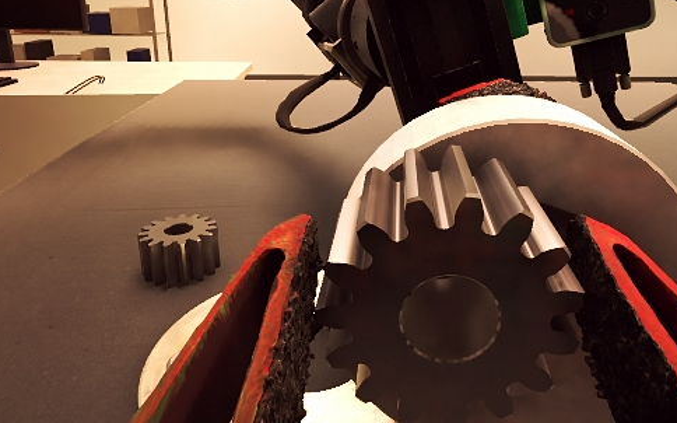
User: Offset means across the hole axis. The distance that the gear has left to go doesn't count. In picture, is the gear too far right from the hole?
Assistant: No
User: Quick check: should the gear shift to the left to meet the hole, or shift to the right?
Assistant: It should shift to the right.
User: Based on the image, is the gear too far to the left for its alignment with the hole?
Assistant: Yes
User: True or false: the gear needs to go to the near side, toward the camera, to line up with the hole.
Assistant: False
